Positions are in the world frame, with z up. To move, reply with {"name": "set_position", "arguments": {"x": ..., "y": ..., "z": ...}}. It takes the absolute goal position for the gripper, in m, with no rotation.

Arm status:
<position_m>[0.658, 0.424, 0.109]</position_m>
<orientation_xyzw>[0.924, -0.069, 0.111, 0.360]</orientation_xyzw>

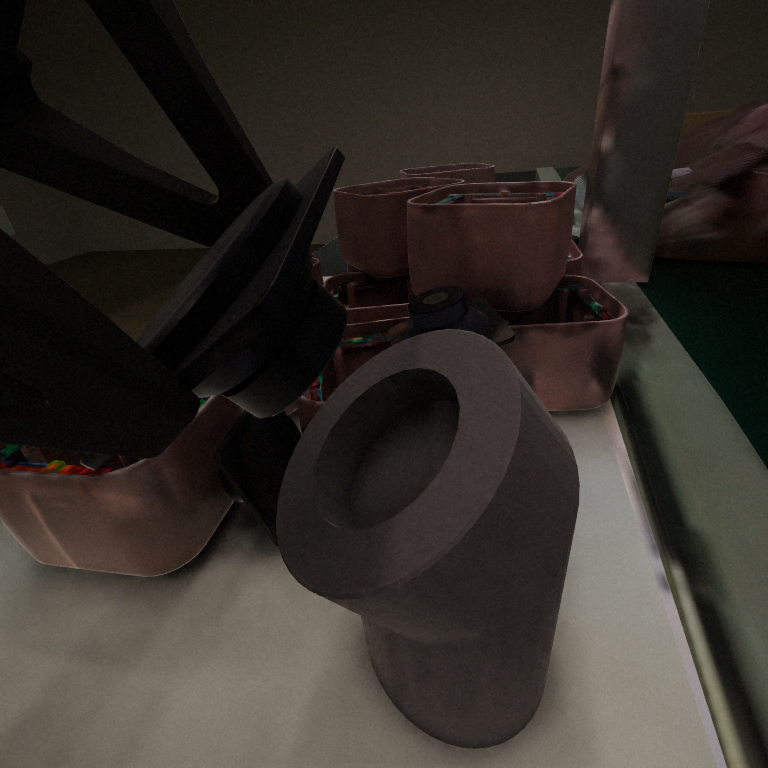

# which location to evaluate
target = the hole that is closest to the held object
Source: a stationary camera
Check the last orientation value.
[0.924, -0.069, 0.111, 0.360]
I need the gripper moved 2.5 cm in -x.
{"name": "set_position", "arguments": {"x": 0.633, "y": 0.424, "z": 0.109}}
